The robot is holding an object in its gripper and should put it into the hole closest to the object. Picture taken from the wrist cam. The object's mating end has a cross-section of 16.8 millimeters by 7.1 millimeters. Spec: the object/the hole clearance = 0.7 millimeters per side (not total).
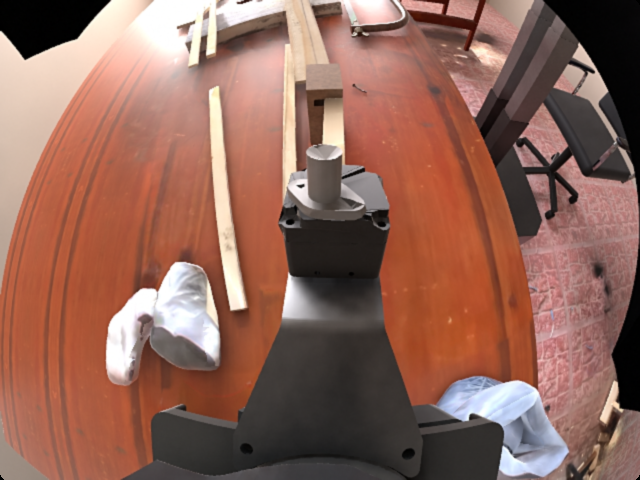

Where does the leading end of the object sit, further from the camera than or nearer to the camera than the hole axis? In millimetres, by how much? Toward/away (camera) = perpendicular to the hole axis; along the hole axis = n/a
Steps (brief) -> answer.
Leading end at [333, 100], hole at [323, 102]
Gap along the axis ≈ 0.3 mm
Pushed straight in, it lands at [333, 99]
Its miss has a component of 2.0 px nearer to the camera
Scale that way ≈ 0.8 px/mm
Offset = 2.0 / 0.8 = 2.5 mm
Answer: 2.5 mm nearer

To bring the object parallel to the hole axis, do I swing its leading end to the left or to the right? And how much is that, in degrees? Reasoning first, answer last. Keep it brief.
Leading end at [333, 100]
50 mm back along its center line: [333, 140]
If it were straight, that would be at [337, 140]
The difference has a component of 3.9 px to the left
At about 1.26 px/mm, that's 3.9 / 1.26 = 3.1 mm
Its rear end leans asin(3.1 / 50) = 4° that way, so its leading end points to the right
Answer: 4 degrees left
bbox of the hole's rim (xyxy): [314, 99, 333, 106]
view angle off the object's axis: 41 degrees
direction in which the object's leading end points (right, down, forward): [0.03, -0.94, 0.34]
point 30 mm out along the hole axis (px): [325, 125]
